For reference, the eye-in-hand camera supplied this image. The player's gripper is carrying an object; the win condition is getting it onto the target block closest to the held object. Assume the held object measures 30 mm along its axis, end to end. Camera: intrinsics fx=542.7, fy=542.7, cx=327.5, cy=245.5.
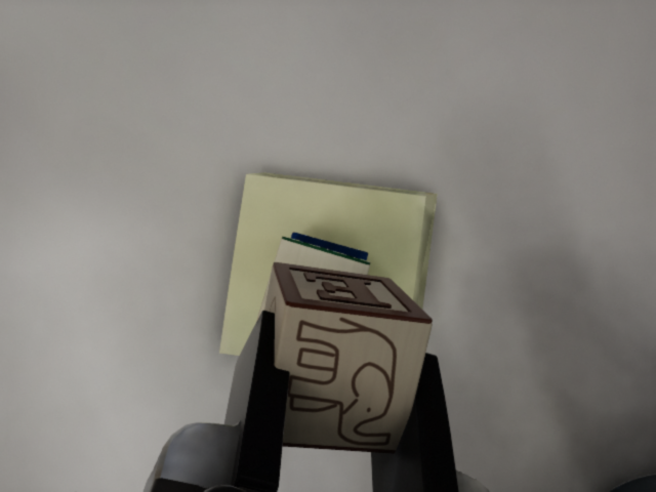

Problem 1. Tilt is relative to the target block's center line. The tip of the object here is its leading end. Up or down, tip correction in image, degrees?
Down 14°

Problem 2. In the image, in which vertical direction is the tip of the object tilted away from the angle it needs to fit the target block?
Up

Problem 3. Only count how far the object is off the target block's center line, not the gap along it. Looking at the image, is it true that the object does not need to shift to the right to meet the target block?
Yes

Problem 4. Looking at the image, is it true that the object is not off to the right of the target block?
No

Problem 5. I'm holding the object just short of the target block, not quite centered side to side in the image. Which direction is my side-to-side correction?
Leftward.

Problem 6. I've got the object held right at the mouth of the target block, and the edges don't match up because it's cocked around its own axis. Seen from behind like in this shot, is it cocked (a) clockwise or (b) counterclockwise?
b

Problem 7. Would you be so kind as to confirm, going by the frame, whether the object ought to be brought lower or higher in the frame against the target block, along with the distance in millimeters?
Higher, 5.1 mm

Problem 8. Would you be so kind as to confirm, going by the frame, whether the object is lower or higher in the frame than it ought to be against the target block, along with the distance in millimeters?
Lower, 5.1 mm

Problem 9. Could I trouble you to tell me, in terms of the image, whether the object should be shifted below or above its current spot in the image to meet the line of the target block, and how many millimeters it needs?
Above, 5.1 mm

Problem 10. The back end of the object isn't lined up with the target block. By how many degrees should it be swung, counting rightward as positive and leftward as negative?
-13°

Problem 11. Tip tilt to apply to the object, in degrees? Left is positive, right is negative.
-13°
